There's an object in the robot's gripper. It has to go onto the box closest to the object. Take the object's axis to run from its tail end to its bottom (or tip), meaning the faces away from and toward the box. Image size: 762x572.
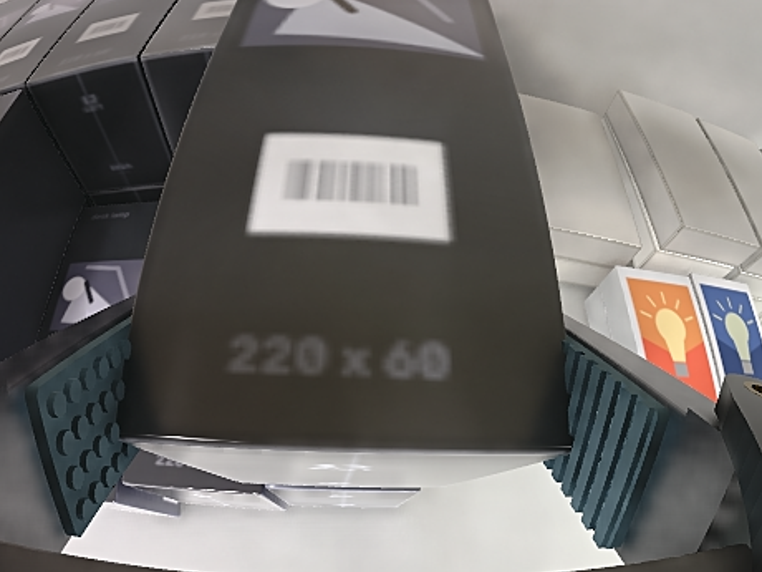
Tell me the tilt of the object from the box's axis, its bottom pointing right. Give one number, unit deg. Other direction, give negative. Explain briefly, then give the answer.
Bottom at (348, 254)
50 mm back along its center line: (353, 175)
If it were straight, that would be at (350, 168)
The difference has a component of 2.6 px right
At about 3.11 px/mm, that's 2.6 / 3.11 = 0.8 mm
Its tail end leans asin(0.8 / 50) = 1° that way, so its bottom points left
=> -1
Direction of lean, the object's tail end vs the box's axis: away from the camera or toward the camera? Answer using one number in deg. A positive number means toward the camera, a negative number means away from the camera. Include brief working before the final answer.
If it were straight, the object would be seen about 35° from end-on
It's seen about 31° from end-on
Its tail end leans 35 - 31 = 4° toward the camera, so its bottom points away from the camera
=> +4
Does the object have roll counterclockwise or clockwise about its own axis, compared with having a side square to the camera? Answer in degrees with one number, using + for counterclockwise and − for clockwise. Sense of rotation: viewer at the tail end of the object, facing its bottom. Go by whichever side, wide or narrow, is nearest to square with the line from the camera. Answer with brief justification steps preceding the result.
Across its bottom, its midline runs from (259, 252) to (435, 259)
Square to the camera, that would run from (259, 251) to (435, 260)
So it's rolled about 1° counterclockwise
=> +1
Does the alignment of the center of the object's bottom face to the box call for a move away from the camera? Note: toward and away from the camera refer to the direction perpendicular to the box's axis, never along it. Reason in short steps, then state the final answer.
Bottom at (348, 254), box at (347, 310)
Gap along the axis ≈ 57.4 mm
Pushed straight on, it lands at (346, 318)
Its miss has a component of 7.7 px toward the camera
Scale that way ≈ 1.68 px/mm
Offset = 7.7 / 1.68 = 4.6 mm
=> yes
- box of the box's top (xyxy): [263, 180, 421, 492]
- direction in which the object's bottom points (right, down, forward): [-0.09, 0.25, 0.96]
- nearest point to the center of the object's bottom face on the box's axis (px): (350, 245)
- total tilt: 4°
